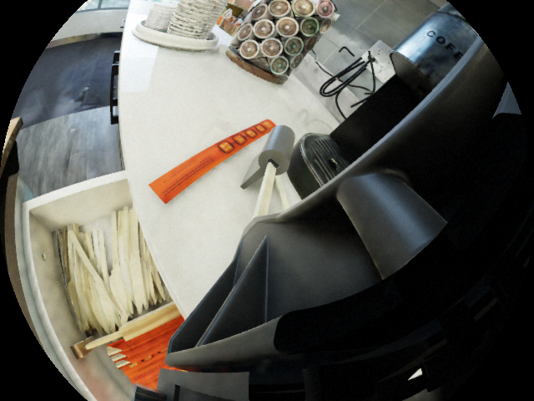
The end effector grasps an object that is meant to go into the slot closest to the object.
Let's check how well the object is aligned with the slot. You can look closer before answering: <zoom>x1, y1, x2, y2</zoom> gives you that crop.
<zoom>220, 120, 320, 220</zoom>
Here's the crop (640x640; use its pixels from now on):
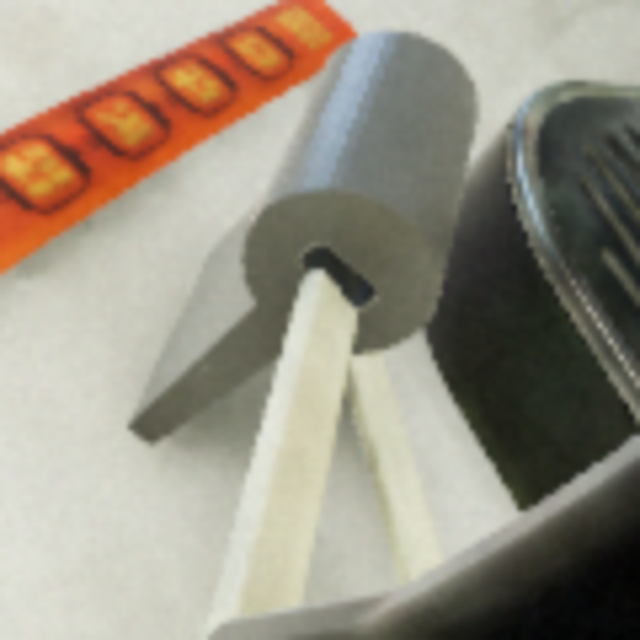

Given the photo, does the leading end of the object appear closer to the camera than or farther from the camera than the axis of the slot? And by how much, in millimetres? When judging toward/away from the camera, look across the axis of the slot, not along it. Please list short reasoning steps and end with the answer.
Leading end at [331, 292], slot at [339, 276]
Gap along the axis ≈ 3.8 mm
Pushed straight in, it lands at [337, 275]
Its miss has a component of 0.9 px closer to the camera
Scale that way ≈ 5.86 px/mm
Offset = 0.9 / 5.86 = 0.2 mm
Answer: 0.2 mm closer

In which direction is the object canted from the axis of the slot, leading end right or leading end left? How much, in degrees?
3° left

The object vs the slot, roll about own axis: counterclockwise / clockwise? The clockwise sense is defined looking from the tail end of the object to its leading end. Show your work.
Across its leading end, its midline runs from [320, 297] to [343, 286]
Matched to the slot, that would run from [323, 299] to [340, 284]
So it's rolled about 14° clockwise
Answer: clockwise

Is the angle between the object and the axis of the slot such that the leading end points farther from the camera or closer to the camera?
farther

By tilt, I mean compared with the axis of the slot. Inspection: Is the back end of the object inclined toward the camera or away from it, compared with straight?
The back end is inclined 5° toward the camera.
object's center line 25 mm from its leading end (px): [303, 411]
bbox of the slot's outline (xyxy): [296, 240, 381, 311]
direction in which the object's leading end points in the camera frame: [0.15, -0.69, 0.70]
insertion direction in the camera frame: [0.22, -0.73, 0.65]
